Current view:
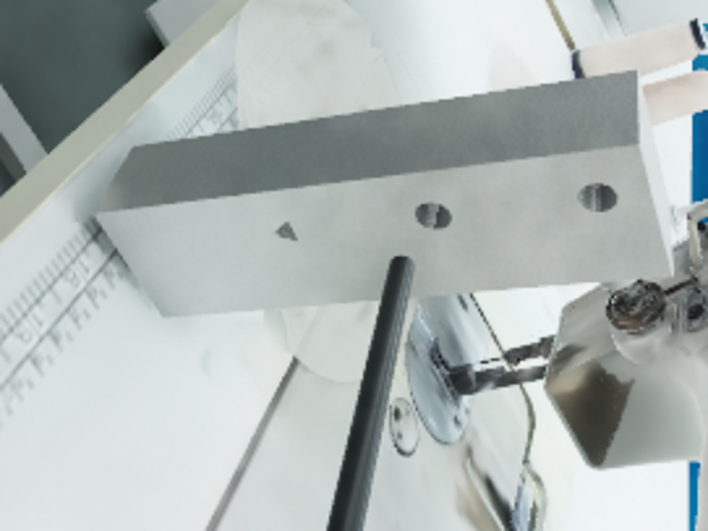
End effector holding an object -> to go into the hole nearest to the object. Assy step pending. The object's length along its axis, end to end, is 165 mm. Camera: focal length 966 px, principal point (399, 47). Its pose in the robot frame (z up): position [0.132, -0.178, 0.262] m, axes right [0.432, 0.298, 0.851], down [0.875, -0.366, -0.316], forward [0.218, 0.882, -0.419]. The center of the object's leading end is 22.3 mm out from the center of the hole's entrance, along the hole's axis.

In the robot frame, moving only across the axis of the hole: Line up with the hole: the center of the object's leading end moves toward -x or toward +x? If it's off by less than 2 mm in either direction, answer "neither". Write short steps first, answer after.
Move to the right ≈ 5.4 mm, along [0.60, 0.15, 0.79]
Move away from the viewer ≈ 1.6 mm, along [0.76, 0.20, -0.62]
x: 5.4 × 0.6 + 1.6 × 0.76 = 4.5 mm
=> +x
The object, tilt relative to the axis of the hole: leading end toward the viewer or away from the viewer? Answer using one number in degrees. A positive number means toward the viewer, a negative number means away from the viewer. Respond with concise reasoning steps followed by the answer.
If it were straight, the object would be seen about 49° from end-on
It's seen about 36° from end-on
Its rear end leans 49 - 36 = 13° toward the viewer, so its leading end points away from the viewer
=> -13
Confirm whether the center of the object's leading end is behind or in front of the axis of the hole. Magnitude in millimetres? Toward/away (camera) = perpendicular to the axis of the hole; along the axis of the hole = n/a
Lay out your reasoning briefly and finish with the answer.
Leading end at (402, 265), hole at (433, 216)
Gap along the axis ≈ 22.3 mm
Pushed straight in, it lands at (415, 207)
Its miss has a component of 3.9 px toward the viewer
Scale that way ≈ 2.44 px/mm
Offset = 3.9 / 2.44 = 1.6 mm
=> In front, 1.6 mm
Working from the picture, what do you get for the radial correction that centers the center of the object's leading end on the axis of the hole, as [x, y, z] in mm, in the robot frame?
[4.5, 1.2, 3.3]
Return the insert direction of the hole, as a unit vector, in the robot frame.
[-0.25, 0.97, 0.00]
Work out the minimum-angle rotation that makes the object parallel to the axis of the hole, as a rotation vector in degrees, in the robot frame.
[9, 2, 10]
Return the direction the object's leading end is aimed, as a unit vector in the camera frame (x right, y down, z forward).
[0.13, -0.38, 0.92]
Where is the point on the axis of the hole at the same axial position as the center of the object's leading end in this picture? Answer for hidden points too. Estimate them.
(420, 274)
